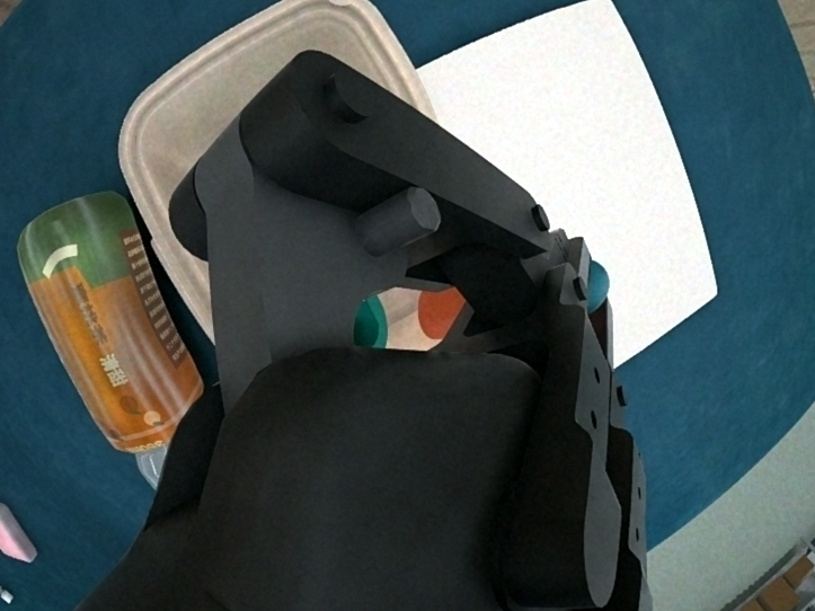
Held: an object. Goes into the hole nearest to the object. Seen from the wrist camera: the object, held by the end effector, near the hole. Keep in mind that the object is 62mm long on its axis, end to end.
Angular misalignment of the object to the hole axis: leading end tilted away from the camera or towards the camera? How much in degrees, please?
5° away
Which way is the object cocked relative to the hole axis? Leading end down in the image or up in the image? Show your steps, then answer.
Leading end at [432, 312]
50 mm back along its center line: [573, 296]
If it were straight, that would be at [573, 282]
The difference has a component of 13.5 px down in the image
At about 3.32 px/mm, that's 13.5 / 3.32 = 4.1 mm
Its back end leans asin(4.1 / 50) = 5° that way, so its leading end points up in the image
Final answer: Up
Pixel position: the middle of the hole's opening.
[362, 322]
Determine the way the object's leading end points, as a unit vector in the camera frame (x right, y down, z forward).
[-0.84, 0.11, 0.54]
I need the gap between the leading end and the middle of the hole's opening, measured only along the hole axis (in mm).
31.0
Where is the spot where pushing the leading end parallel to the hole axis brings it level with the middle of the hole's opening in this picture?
[363, 326]
